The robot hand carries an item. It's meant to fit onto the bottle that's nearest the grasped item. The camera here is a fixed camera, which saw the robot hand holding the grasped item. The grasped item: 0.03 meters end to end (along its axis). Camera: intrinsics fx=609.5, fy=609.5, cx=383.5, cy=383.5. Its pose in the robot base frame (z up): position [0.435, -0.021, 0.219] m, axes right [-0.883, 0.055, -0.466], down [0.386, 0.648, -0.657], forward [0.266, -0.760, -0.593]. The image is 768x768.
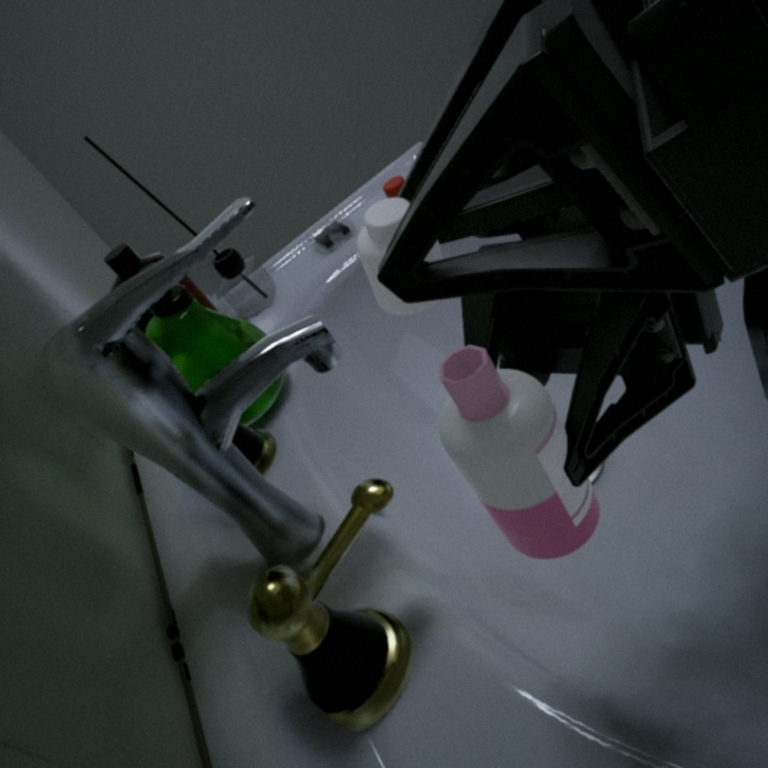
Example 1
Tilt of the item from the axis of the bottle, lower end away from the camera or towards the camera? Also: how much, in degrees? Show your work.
If it were straight, the item would be seen about 60° from end-on
It's seen about 50° from end-on
Its top leans 60 - 50 = 10° towards the camera, so its lower end points away from the camera
Answer: 10° away
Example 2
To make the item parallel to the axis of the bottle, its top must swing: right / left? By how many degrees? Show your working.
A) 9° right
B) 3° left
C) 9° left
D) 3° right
Lower end at [411, 288]
20 mm back along its center line: [395, 238]
If it were straight, that would be at [382, 238]
The difference has a component of 11.2 px right
At about 3.41 px/mm, that's 11.2 / 3.41 = 3.3 mm
Its top leans asin(3.3 / 20) = 9° that way, so its lower end points left
Answer: C
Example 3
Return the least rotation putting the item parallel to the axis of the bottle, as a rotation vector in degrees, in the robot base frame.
[8, 11, 0]
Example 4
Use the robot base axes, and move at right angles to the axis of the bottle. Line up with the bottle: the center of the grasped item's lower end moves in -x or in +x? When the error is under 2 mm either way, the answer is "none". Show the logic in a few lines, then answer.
Move right ≈ 2.0 mm, along [-0.98, -0.18, 0.00]
Move away from the camera ≈ -4.9 mm, along [0.18, -0.98, 0.00]
x: 2.0 × -0.98 + -4.9 × 0.18 = -2.8 mm
Answer: -x
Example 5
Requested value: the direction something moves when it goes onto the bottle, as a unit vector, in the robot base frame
[0.00, 0.00, -1.00]
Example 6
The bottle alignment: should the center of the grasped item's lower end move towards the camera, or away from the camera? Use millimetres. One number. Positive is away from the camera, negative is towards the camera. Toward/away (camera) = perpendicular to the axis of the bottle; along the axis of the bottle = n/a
-4.9
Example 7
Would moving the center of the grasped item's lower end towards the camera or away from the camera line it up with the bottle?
towards
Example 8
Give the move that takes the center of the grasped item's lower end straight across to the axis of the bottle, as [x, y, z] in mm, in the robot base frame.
[-2.9, 4.4, 0.0]
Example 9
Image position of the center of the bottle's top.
[462, 364]
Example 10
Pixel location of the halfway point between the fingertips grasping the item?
[405, 255]
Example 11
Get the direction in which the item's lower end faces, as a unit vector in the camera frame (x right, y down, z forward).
[0.27, 0.62, 0.73]
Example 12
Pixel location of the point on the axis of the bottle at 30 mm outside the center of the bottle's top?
[425, 299]
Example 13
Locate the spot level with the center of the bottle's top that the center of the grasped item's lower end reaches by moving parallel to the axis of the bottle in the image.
[453, 359]
